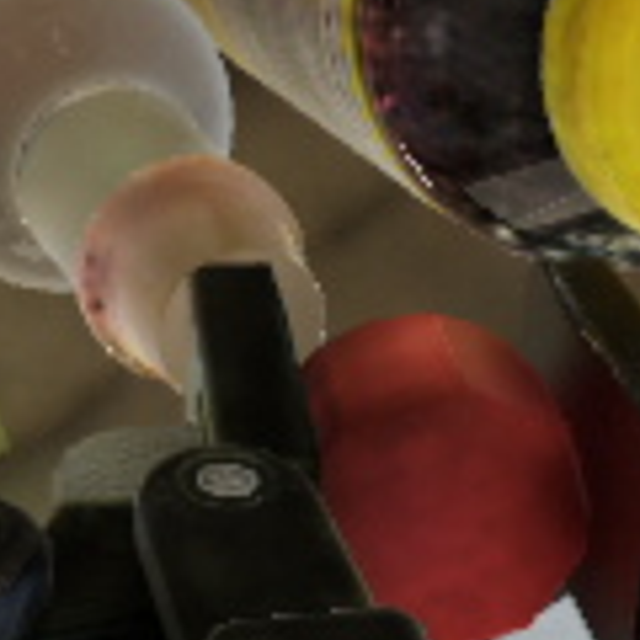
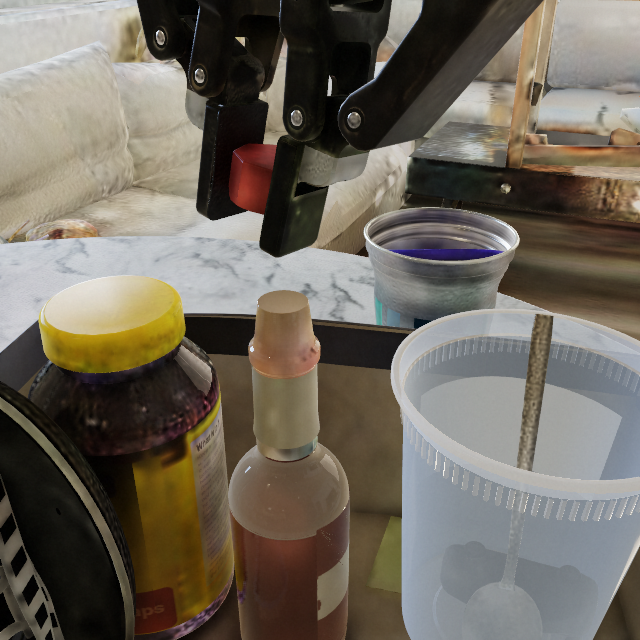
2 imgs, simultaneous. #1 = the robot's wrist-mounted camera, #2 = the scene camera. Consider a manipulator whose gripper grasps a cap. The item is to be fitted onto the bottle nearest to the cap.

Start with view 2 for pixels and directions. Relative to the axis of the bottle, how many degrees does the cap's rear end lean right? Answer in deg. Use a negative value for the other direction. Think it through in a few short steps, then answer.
Leading end at (266, 199)
10 mm back along its center line: (271, 170)
If it were straight, that would be at (265, 169)
The difference has a component of 5.9 px right
At about 3.16 px/mm, that's 5.9 / 3.16 = 1.9 mm
Its rear end leans asin(1.9 / 10) = 11° that way, so its leading end points left
Answer: 11

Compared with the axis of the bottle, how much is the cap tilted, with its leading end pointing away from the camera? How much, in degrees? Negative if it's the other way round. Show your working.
If it were straight, the cap would be seen about 71° from end-on
It's seen about 67° from end-on
Its rear end leans 71 - 67 = 4° toward the camera, so its leading end points away from the camera
Answer: 4
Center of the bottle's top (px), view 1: (242, 331)
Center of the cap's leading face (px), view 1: (404, 443)
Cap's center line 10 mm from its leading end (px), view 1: (427, 501)
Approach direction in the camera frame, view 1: [-0.15, -0.37, 0.92]
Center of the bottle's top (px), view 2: (282, 301)
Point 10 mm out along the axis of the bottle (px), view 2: (282, 275)
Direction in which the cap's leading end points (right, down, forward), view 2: [-0.19, 0.83, 0.52]
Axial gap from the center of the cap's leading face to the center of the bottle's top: 37.1 mm
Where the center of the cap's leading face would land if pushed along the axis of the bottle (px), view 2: (270, 301)
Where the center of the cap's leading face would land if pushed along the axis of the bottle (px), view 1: (271, 301)
